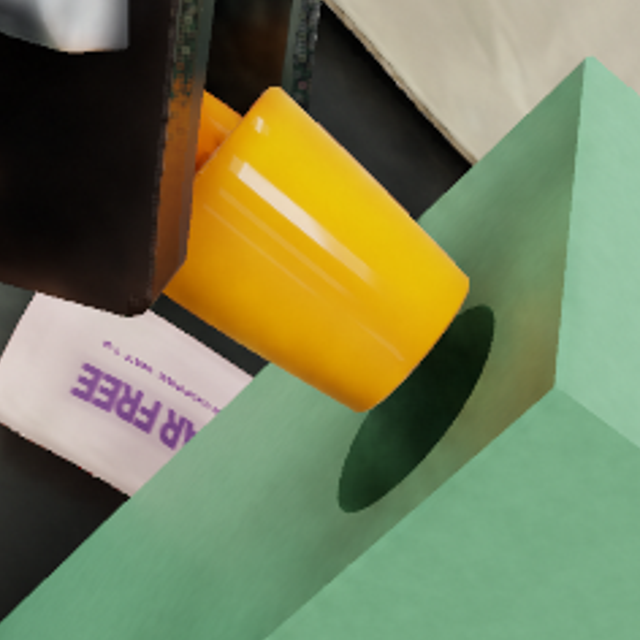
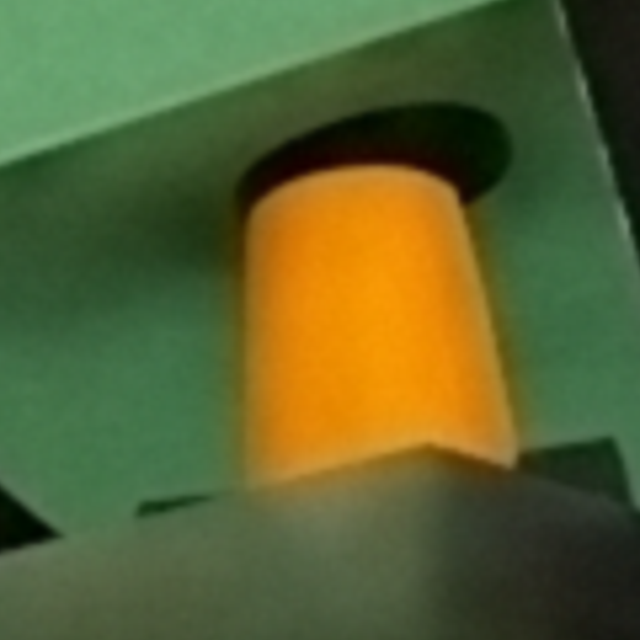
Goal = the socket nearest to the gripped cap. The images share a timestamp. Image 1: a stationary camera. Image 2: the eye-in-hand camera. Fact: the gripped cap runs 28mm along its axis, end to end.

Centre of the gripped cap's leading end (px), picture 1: (415, 347)
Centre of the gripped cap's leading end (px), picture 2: (352, 206)
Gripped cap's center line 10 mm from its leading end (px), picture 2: (368, 338)
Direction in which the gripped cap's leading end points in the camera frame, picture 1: [0.72, 0.64, 0.27]
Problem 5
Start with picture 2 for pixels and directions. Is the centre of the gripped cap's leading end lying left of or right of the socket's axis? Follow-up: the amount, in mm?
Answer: Left, 2.0 mm
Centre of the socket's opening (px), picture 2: (373, 179)
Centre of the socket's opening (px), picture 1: (415, 406)
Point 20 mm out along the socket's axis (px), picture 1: (226, 272)
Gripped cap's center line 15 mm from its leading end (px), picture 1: (278, 235)
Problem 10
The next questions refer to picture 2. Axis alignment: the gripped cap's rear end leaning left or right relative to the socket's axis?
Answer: Left
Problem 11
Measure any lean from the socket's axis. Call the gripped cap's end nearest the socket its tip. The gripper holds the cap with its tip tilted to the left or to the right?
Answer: The tip is tilted to the right.
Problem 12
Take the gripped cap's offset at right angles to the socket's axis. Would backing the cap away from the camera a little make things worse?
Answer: No
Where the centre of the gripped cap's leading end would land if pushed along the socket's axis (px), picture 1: (446, 369)
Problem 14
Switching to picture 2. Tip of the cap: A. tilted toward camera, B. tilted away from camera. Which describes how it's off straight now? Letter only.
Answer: A
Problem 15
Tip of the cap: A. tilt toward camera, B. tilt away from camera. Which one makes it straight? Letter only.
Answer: B
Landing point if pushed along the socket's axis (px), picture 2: (341, 164)
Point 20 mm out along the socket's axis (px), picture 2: (442, 428)
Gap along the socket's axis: 3.4 mm
